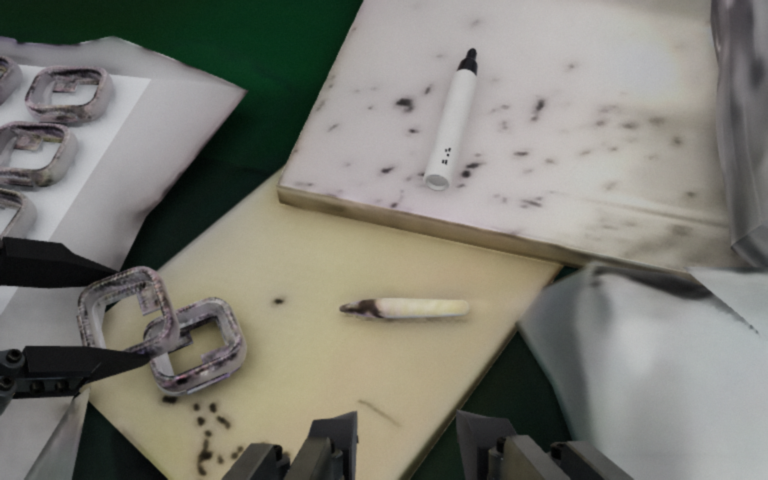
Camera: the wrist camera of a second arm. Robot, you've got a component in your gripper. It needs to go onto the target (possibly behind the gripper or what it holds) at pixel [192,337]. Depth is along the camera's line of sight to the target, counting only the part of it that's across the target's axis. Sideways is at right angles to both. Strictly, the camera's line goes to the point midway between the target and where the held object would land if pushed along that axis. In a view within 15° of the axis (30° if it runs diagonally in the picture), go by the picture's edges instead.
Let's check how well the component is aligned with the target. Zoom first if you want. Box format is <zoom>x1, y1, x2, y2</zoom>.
<zoom>0, 160, 320, 480</zoom>
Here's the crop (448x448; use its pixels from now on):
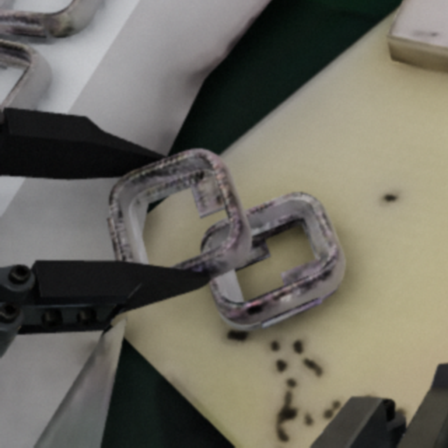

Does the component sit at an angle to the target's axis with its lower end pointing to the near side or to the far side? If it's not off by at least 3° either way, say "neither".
neither

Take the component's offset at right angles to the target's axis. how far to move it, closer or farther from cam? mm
closer, 17 mm

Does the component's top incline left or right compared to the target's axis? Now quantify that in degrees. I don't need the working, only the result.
1° left

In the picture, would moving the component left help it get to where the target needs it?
No
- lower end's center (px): [185, 226]
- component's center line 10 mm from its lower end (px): [175, 214]
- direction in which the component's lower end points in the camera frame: [0.02, 0.56, 0.83]
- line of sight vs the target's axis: 31°
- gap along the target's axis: 0.017 m
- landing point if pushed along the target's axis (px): [199, 247]
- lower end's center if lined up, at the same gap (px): [257, 228]
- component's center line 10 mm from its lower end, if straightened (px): [175, 213]
